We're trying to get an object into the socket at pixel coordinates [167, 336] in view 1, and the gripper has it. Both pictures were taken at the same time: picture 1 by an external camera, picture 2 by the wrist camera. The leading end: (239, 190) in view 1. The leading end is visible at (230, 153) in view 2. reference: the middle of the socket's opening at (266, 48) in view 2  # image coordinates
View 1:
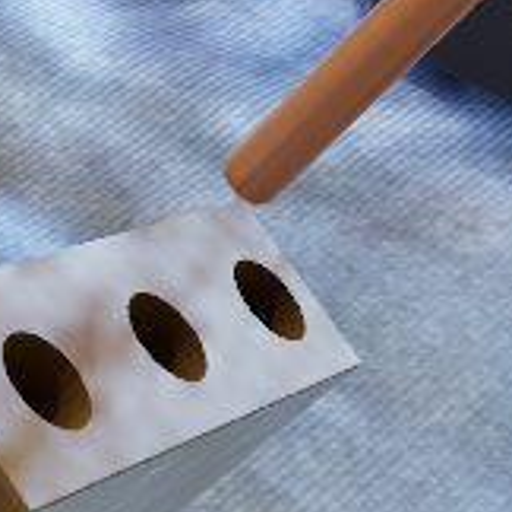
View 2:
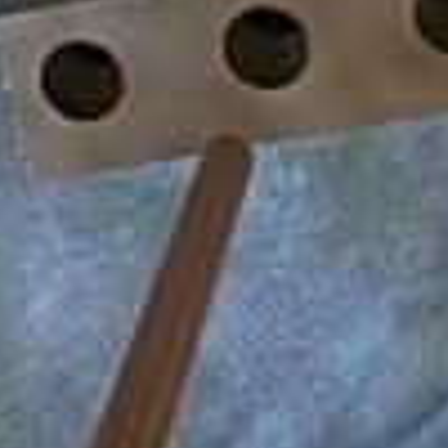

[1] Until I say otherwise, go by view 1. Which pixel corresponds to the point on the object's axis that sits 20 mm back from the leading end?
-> (395, 34)

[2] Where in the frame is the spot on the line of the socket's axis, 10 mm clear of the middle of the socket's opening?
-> (244, 271)

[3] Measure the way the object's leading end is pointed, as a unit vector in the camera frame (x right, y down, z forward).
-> [-0.66, 0.69, 0.30]

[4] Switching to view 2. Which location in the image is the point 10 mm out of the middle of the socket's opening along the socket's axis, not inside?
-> (261, 79)

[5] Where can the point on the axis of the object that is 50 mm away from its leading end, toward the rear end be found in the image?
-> (137, 423)

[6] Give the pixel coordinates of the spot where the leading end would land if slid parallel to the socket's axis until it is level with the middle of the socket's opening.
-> (237, 113)

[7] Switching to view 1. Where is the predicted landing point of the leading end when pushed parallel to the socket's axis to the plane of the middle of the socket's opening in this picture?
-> (150, 267)

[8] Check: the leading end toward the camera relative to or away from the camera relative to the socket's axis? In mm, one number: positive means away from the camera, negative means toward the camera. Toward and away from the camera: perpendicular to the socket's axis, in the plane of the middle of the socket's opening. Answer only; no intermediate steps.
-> 6.2

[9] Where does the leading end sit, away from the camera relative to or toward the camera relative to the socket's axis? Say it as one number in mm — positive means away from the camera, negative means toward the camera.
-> 6.2

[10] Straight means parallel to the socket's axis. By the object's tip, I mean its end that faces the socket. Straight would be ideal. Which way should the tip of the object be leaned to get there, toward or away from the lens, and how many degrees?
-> Away from the lens, 8°

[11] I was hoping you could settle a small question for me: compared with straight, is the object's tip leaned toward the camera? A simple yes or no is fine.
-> Yes

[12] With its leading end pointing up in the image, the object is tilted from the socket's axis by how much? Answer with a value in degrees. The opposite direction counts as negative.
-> -4

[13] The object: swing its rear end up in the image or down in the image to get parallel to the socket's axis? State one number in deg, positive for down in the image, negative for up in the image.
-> 4

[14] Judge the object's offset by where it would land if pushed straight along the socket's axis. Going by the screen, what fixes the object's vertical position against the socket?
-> Bring it lower

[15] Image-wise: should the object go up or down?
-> Down
